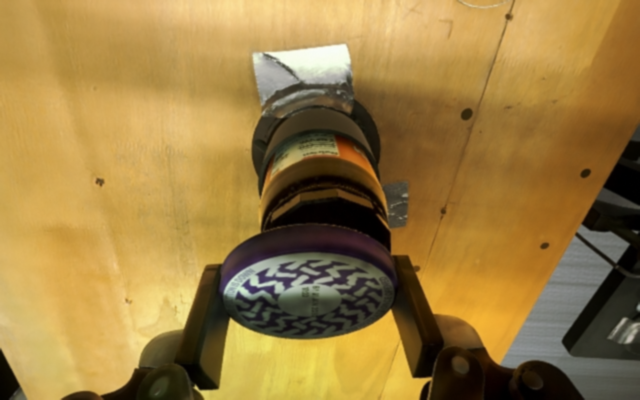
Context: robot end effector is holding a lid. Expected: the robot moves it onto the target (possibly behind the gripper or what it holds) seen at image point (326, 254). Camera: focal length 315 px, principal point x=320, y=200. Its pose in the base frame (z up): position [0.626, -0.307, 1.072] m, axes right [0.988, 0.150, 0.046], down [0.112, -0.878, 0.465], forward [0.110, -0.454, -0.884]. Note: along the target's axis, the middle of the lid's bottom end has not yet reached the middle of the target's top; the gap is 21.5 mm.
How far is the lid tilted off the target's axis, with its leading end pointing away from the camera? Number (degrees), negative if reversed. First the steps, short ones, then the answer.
If it were straight, the lid would be seen about 42° from end-on
It's seen about 58° from end-on
Its rear end leans 58 - 42 = 16° away from the camera, so its leading end points towards the camera
Answer: -16

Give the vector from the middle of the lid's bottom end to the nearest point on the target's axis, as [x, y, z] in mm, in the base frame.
[8.9, -3.0, 0.0]

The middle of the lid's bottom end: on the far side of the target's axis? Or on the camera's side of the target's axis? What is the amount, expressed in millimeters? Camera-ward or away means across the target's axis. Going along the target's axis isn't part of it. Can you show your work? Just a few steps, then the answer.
Leading end at x=309, y=280, target at x=326, y=254
Gap along the axis ≈ 21.5 mm
Pushed straight on, it lands at x=308, y=247
Its miss has a component of 8.4 px towards the camera
Scale that way ≈ 1.78 px/mm
Offset = 8.4 / 1.78 = 4.7 mm
Answer: 4.7 mm to the camera's side

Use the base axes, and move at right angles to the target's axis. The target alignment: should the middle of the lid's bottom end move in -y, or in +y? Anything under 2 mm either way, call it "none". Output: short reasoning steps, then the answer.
Move right ≈ 8.1 mm, along [0.98, 0.20, 0.00]
Move away from the camera ≈ 4.7 mm, along [0.20, -0.98, 0.00]
y: 8.1 × 0.2 + 4.7 × -0.98 = -3.0 mm
Answer: -y

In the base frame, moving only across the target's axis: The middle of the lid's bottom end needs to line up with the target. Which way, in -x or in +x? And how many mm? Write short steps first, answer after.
Move right ≈ 8.1 mm, along [0.98, 0.20, 0.00]
Move away from the camera ≈ 4.7 mm, along [0.20, -0.98, 0.00]
x: 8.1 × 0.98 + 4.7 × 0.2 = 8.9 mm
Answer: 8.9 mm +x

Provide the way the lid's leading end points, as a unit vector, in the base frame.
[-0.04, 0.27, -0.96]

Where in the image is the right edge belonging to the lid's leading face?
x=395, y=275

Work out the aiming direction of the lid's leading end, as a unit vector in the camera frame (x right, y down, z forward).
[-0.04, -0.69, 0.72]

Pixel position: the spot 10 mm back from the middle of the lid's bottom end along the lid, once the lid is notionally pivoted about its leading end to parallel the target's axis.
x=309, y=299
